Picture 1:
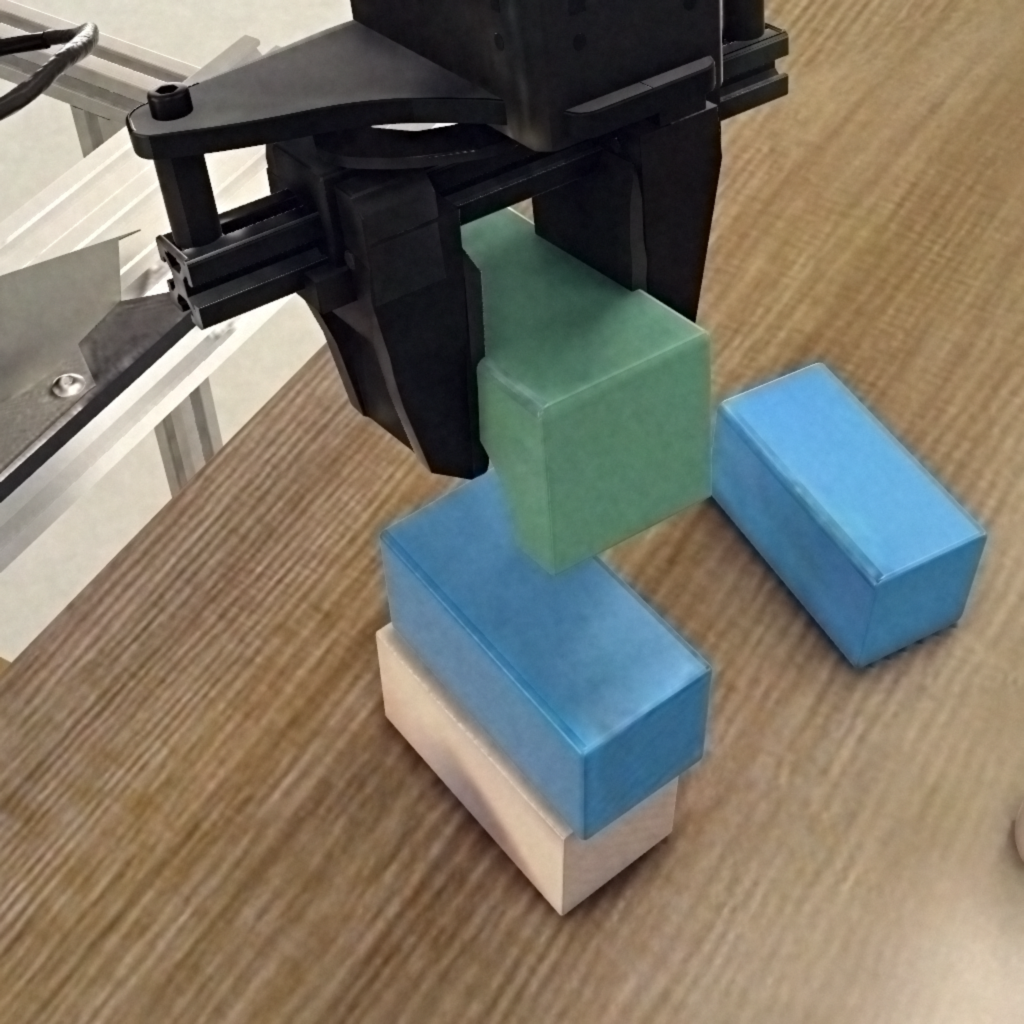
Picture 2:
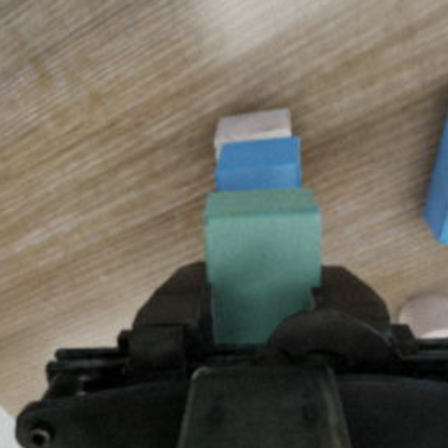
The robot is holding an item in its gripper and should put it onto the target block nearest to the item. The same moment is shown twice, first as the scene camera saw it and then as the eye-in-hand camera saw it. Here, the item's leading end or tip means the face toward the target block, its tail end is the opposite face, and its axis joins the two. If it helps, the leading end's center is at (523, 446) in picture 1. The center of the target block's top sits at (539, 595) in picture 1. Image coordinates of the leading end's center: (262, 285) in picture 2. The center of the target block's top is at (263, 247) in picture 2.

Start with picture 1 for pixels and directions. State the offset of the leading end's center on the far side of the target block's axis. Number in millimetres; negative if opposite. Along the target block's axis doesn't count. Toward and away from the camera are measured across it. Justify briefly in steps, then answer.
Picture 1: leading end at (523, 446), target block at (539, 595)
Picture 2: leading end at (262, 285), target block at (263, 247)
Let g be the gap along the axis, d the offset away from picture 1's camera, and s the offset to the right in picture 1
s ≈ -2.5 mm
In picture 1 it looks 24.4 mm out along the axis: 0.63 g + 0.78 d + 0.01 s = 24.4
In picture 2 it looks 12.2 mm out along the axis: 0.47 g - 0.76 d + 0.45 s = 12.2
Solving: g = 34.3 mm, d = 3.6 mm
=> +3.6

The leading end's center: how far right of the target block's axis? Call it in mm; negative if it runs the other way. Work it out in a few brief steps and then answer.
Leading end at (523, 446), target block at (539, 595)
Gap along the axis ≈ 34.2 mm
Pushed straight on, it lands at (525, 579)
Its miss has a component of 13.8 px left
Scale that way ≈ 5.6 px/mm
Offset = 13.8 / 5.6 = 2.5 mm
=> -2.5

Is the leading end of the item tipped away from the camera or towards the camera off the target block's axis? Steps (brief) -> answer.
If it were straight, the item would be seen about 44° from end-on
It's seen about 54° from end-on
Its tail end leans 54 - 44 = 10° away from the camera, so its leading end points towards the camera
=> Towards

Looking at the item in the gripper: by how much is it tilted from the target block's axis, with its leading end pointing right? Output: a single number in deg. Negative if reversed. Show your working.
Leading end at (523, 446)
20 mm back along its center line: (511, 343)
If it were straight, that would be at (521, 355)
The difference has a component of 10.7 px left
At about 6.44 px/mm, that's 10.7 / 6.44 = 1.7 mm
Its tail end leans asin(1.7 / 20) = 5° that way, so its leading end points right
=> +5

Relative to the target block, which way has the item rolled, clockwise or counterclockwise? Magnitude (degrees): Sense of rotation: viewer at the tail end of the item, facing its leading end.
Clockwise, 3°

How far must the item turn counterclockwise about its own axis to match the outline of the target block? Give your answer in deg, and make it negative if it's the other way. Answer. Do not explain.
+3
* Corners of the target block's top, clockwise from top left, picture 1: (373, 529), (503, 459), (719, 667), (582, 756)
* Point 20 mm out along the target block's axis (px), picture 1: (539, 521)
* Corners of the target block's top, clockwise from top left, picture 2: (213, 169), (300, 163), (307, 314), (232, 318)
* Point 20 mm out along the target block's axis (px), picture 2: (262, 275)
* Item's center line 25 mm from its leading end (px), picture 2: (262, 318)
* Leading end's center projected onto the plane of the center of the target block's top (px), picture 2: (263, 236)
